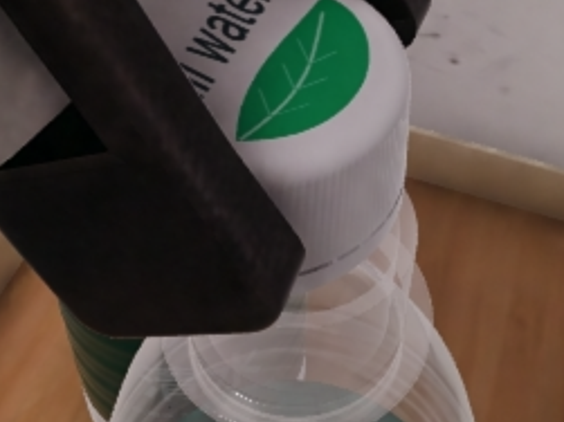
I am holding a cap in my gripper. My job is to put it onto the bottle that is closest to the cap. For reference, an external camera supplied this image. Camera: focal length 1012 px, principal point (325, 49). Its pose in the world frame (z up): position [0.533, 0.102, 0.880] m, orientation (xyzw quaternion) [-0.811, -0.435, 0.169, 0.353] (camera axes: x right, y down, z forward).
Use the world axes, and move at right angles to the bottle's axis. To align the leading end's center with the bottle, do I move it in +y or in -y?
+y

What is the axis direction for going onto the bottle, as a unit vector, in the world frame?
[0.00, 0.00, -1.00]

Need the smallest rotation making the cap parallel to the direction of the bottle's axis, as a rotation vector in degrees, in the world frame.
[3, 3, 0]

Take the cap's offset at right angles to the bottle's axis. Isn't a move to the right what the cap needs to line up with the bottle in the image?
Yes

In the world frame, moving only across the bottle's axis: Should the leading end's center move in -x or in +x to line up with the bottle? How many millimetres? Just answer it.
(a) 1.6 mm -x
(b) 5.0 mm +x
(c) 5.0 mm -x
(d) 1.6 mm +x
b

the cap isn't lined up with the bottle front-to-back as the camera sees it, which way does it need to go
forward, toward the camera

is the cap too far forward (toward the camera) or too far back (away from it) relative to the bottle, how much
too far back, 2.5 mm

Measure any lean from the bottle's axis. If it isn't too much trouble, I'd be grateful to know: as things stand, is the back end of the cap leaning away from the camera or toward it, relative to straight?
Away

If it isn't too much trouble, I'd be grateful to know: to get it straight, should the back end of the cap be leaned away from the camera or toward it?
Toward

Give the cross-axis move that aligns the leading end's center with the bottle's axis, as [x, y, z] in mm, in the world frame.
[5.0, 3.2, 0.0]

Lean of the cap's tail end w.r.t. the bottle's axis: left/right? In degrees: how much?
1 degree right

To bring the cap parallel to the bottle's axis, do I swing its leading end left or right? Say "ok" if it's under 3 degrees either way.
ok

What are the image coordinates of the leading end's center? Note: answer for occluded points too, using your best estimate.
(247, 173)

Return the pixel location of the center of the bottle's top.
(299, 222)

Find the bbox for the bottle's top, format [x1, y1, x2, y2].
[178, 132, 418, 328]

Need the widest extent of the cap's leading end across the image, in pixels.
314

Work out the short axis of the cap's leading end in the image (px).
233

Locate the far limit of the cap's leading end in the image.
(250, 70)

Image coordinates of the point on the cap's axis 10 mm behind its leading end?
(247, 104)

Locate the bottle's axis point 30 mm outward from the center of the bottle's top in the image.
(304, 13)

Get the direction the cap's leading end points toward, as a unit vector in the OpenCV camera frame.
[-0.04, 0.76, 0.64]

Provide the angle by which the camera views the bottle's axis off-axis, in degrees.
36

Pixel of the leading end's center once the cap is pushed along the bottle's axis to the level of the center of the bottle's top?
(248, 204)
